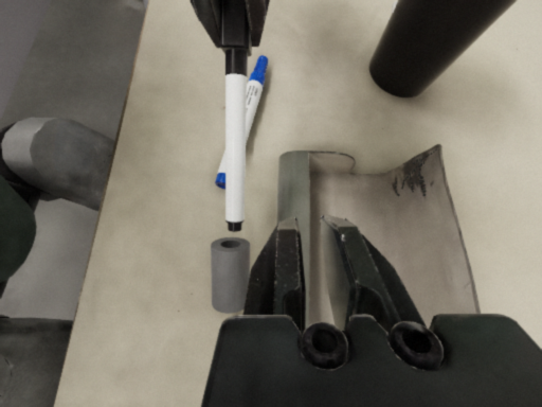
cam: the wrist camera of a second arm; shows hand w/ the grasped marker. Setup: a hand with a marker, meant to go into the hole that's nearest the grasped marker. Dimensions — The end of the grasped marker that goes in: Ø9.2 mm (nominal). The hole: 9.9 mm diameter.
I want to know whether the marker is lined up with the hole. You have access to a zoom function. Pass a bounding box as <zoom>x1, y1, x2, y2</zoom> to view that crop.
<zoom>170, 180, 280, 290</zoom>
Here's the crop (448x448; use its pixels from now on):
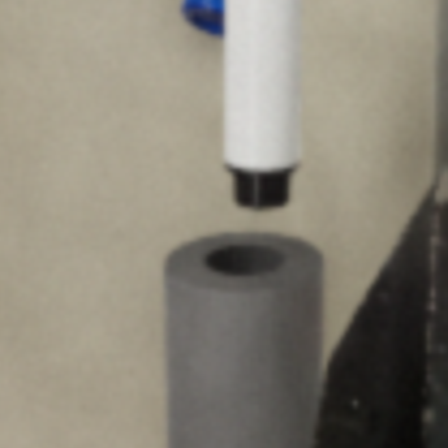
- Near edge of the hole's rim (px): (244, 275)
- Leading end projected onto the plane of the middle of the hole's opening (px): (261, 245)
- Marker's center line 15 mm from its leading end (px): (263, 83)
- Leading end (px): (262, 200)
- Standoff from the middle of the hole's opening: 5.9 mm
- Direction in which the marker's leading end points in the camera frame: [-0.04, 0.97, 0.23]
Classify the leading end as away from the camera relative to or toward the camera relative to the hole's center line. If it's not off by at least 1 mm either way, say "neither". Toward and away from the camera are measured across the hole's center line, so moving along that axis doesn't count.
Away
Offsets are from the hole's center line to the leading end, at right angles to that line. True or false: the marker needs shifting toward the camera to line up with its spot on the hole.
True
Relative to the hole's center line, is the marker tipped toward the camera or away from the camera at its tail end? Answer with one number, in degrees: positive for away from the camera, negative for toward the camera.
0
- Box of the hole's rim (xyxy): [204, 244, 285, 275]
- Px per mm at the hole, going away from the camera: 3.1
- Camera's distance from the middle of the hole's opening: 12.9 cm
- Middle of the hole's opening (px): (245, 259)
